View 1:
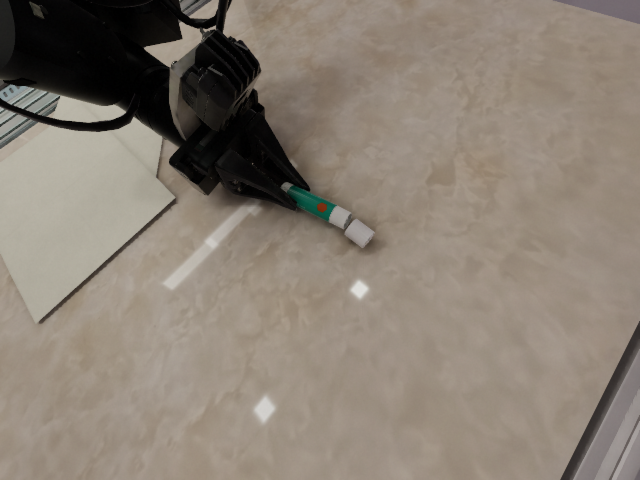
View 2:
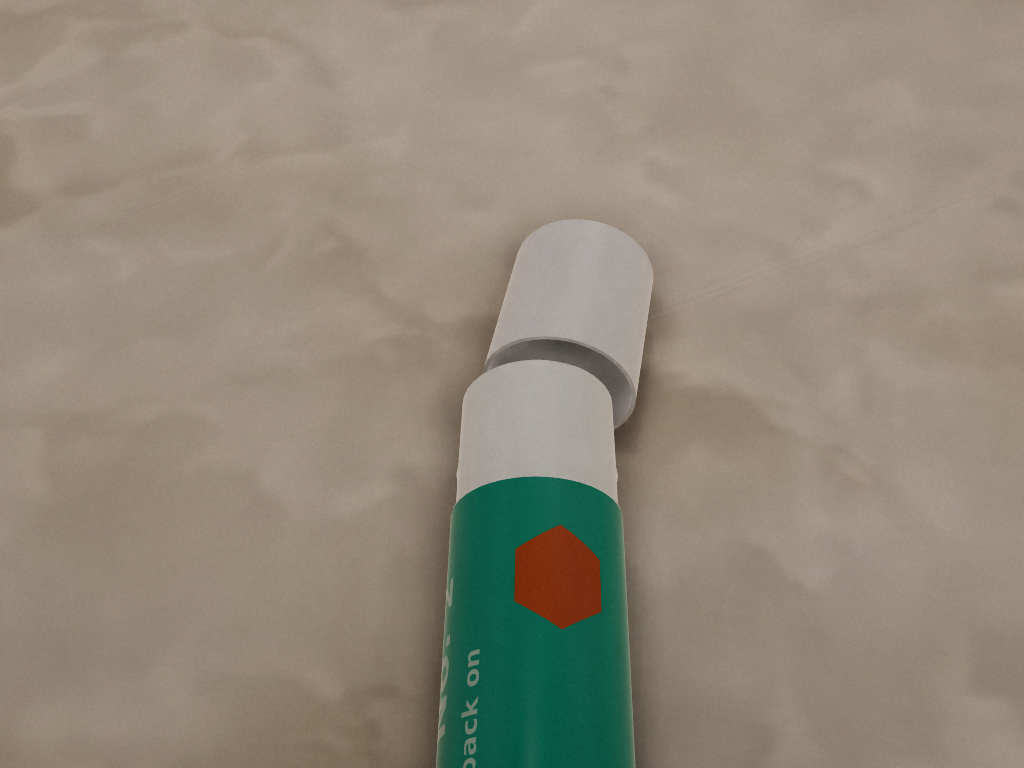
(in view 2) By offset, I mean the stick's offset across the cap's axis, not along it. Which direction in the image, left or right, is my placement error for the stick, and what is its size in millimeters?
Left, 2 mm
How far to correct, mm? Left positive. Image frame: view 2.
-2 mm
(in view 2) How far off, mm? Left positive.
2 mm
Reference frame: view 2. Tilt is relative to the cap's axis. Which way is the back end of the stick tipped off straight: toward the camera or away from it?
The back end is tipped away from the camera.
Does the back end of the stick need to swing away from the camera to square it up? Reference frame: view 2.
No
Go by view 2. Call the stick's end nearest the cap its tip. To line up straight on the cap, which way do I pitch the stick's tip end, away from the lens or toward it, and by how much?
Away from the lens, 2°
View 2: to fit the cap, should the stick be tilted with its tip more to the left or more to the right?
right
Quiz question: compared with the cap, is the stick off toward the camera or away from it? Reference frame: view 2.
Toward it
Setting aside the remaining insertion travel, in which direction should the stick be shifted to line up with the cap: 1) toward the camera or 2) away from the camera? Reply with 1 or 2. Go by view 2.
2
